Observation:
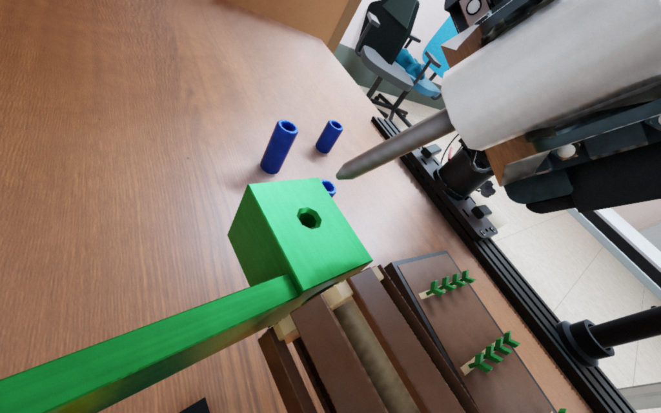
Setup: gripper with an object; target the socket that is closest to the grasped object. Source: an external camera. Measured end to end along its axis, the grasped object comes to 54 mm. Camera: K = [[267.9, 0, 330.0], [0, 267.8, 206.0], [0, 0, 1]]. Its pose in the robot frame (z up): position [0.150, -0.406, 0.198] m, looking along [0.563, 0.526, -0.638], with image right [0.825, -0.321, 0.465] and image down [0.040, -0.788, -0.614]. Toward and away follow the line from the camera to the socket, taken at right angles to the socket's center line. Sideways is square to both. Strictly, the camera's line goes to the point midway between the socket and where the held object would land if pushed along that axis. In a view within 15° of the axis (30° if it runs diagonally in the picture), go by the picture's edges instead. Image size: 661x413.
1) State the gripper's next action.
Swing the object's top 20.7 deg to the left and 10.4 deg away from the viewer, pivoting on its leading end. Move the object 2 mm away from the viewer. Then slide it straight in.
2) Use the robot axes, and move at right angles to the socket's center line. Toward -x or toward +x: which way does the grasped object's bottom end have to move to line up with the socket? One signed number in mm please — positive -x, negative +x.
-1
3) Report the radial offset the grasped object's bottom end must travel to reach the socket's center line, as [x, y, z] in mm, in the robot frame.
[1.2, 1.0, 0.0]
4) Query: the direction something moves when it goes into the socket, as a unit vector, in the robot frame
[0.00, 0.00, -1.00]
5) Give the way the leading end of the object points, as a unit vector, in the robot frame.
[-0.14, 0.37, -0.92]
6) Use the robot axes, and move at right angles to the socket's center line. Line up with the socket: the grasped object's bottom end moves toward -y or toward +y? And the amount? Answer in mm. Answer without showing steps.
1 mm +y
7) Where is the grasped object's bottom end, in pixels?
[337, 177]
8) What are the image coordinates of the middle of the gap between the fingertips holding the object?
[589, 47]
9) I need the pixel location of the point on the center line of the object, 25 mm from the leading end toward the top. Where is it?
[425, 132]
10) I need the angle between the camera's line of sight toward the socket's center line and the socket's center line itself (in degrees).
45.8
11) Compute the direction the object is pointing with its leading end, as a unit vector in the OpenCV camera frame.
[-0.66, 0.27, 0.70]
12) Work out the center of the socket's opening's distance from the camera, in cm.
8.3 cm
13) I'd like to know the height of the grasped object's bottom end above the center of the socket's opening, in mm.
19
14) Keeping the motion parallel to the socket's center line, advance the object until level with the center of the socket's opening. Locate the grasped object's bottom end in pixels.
[306, 220]
